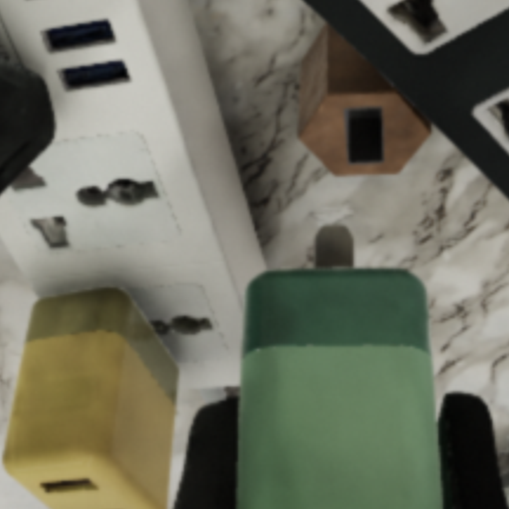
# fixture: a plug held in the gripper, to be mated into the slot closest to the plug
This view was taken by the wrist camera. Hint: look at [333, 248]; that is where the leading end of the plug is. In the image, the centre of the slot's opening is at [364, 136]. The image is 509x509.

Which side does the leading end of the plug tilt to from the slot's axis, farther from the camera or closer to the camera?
closer
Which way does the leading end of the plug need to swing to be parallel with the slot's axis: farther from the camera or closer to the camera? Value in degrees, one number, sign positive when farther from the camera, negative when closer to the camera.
4.1
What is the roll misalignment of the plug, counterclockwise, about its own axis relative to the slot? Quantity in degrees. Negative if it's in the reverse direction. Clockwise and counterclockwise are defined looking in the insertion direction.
-4.3
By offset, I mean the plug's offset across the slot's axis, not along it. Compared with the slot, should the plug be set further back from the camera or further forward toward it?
Further back
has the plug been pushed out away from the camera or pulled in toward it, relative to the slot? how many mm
pulled in toward the camera, 9.2 mm
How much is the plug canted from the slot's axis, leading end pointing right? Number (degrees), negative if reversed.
-0.9
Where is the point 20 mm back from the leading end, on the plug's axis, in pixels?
[335, 353]
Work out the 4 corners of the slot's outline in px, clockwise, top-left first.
[345, 110], [381, 108], [383, 161], [349, 162]
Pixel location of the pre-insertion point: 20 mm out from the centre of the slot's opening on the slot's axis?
[366, 211]
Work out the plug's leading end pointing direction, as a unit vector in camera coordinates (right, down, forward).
[-0.03, -0.90, 0.43]
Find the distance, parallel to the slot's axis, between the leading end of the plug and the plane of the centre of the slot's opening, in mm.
36.3 mm
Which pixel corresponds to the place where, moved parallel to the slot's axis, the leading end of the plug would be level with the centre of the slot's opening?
[334, 103]
